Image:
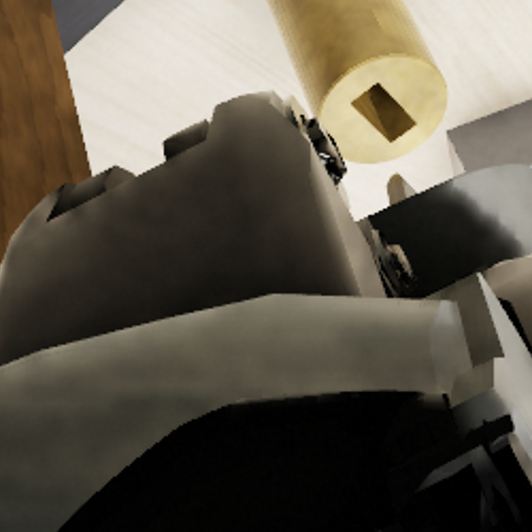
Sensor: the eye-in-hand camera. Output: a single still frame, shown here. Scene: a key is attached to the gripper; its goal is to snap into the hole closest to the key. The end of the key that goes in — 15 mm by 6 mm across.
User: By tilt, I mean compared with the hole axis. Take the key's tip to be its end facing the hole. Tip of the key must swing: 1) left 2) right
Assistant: 1
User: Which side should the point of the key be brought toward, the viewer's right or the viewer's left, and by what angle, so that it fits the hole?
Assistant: The viewer's left, 9°
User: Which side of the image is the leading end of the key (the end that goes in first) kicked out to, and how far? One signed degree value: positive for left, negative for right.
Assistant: -9°
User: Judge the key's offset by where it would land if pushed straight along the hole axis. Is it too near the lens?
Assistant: No
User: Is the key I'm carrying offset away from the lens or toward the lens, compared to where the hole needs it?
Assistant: It's offset away from the lens.
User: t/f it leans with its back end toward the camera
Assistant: true
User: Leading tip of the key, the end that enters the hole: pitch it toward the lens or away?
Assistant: Toward the lens
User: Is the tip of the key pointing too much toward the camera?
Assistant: No
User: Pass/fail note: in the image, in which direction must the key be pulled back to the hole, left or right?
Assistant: Right
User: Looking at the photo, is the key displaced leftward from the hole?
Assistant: Yes
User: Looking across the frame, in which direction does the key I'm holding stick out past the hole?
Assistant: To the left.
